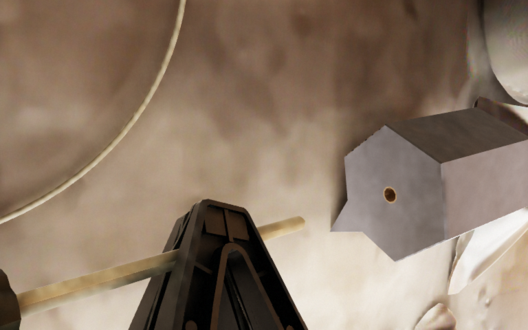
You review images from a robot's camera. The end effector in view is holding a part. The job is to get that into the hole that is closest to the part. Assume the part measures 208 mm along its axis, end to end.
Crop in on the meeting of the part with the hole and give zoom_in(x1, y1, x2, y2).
zoom_in(238, 20, 528, 310)
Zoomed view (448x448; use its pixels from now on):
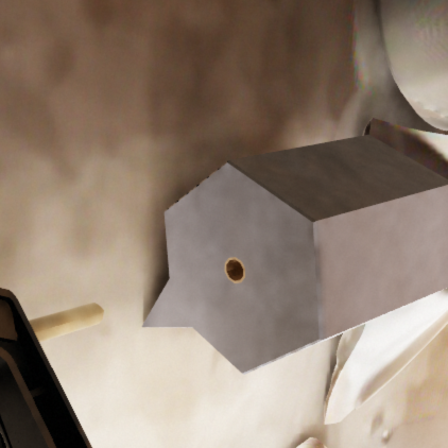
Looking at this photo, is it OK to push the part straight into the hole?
Not yet. Tilt the part's rear end 15° away from the camera, pivoting on its leading end. Move the part 4.1 mm away from the camera. Then slide it straight in.
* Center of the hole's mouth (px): [234, 270]
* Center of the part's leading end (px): [104, 310]
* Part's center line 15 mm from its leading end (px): [50, 326]
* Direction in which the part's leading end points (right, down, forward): [0.65, -0.09, 0.75]
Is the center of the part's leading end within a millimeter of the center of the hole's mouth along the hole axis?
No
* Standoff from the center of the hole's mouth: 39.4 mm
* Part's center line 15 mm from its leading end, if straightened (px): [36, 331]
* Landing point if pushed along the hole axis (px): [248, 266]
